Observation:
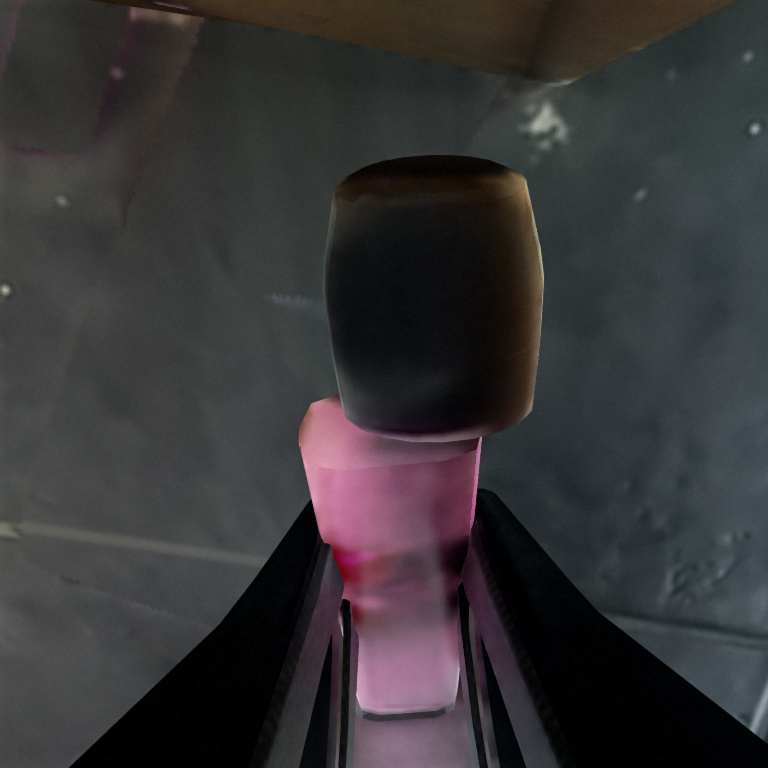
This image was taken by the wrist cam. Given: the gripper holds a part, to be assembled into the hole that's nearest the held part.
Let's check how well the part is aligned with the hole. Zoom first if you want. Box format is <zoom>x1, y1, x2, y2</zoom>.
<zoom>260, 428, 600, 768</zoom>
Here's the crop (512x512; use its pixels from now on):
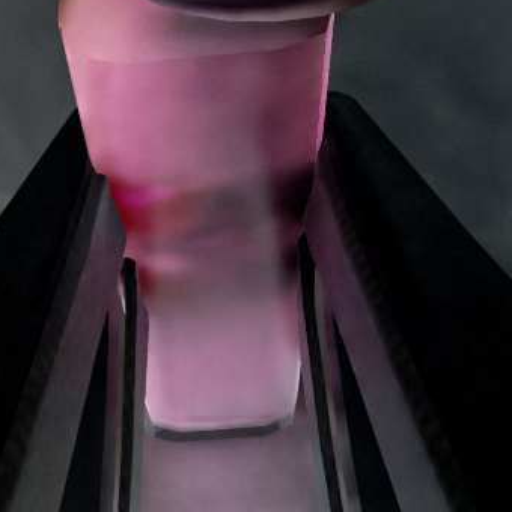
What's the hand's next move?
Swing the part's rear end 3.8 deg farther from the camera, pivoting on its leading end. Move the part 0.6 mm left. Then push it straight in.
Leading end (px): [220, 387]
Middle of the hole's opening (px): [216, 390]
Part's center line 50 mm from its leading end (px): [208, 214]
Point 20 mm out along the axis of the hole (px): [213, 323]
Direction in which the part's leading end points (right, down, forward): [0.05, 0.67, 0.74]
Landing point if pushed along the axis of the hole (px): [220, 390]
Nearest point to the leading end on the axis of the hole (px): [216, 387]
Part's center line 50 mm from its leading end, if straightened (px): [214, 183]
